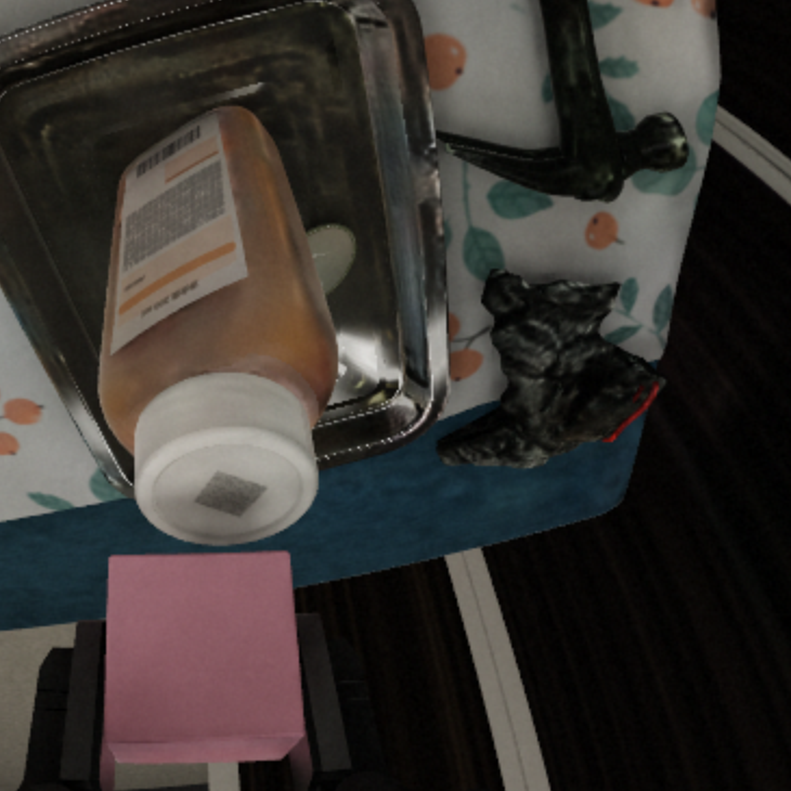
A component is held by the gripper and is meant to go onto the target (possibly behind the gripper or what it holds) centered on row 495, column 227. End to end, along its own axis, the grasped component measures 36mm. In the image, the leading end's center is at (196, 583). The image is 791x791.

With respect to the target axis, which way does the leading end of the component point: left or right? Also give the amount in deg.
1 deg right
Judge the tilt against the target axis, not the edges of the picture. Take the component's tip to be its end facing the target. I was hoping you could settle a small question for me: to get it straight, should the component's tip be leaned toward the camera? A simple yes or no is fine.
No
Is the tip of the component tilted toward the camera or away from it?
toward
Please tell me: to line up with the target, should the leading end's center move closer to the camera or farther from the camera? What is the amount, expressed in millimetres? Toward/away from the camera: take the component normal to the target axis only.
6.2 mm closer
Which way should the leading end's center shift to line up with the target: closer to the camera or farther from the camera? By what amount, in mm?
6.2 mm closer
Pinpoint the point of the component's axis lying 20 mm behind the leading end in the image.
(199, 674)
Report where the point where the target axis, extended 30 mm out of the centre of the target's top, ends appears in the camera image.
(237, 615)
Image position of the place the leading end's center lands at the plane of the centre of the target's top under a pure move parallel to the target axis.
(193, 514)
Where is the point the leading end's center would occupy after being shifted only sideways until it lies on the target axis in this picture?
(233, 565)
